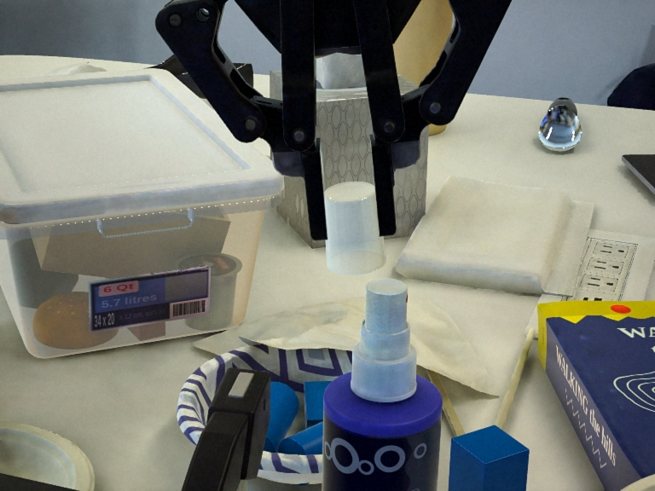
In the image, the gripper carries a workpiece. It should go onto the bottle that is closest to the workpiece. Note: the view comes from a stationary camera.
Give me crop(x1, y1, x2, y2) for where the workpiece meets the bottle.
crop(290, 160, 470, 340)
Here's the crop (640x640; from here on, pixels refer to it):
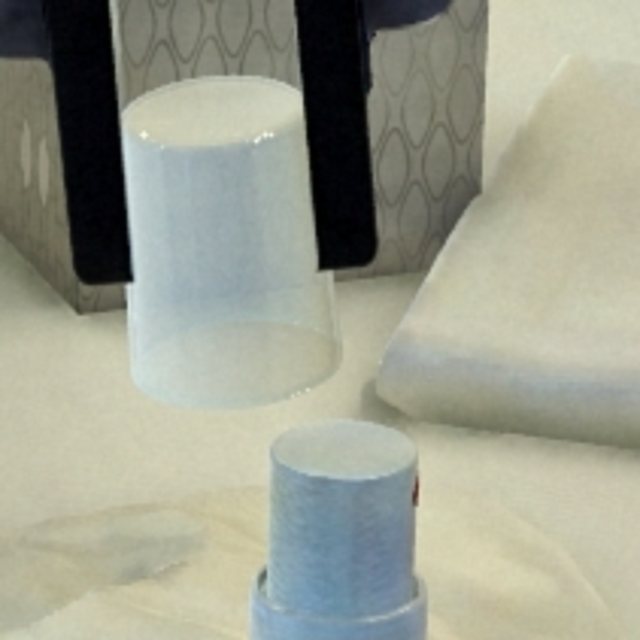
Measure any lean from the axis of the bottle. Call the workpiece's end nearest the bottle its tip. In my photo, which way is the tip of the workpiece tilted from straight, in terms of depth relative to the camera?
Away from the camera
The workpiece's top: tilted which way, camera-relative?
Toward the camera.
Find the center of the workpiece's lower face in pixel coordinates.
[237, 363]
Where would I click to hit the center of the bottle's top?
[344, 447]
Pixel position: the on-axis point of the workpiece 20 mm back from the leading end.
[221, 203]
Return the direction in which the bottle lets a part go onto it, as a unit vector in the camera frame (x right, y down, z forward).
[-0.02, 0.93, 0.37]
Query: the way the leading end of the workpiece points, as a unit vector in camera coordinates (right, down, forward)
[0.10, 0.91, 0.41]
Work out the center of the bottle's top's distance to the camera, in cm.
49.4 cm
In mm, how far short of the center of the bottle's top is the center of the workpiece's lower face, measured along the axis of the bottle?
10.5 mm
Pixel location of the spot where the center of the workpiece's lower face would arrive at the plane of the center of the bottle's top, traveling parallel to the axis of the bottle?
[234, 447]
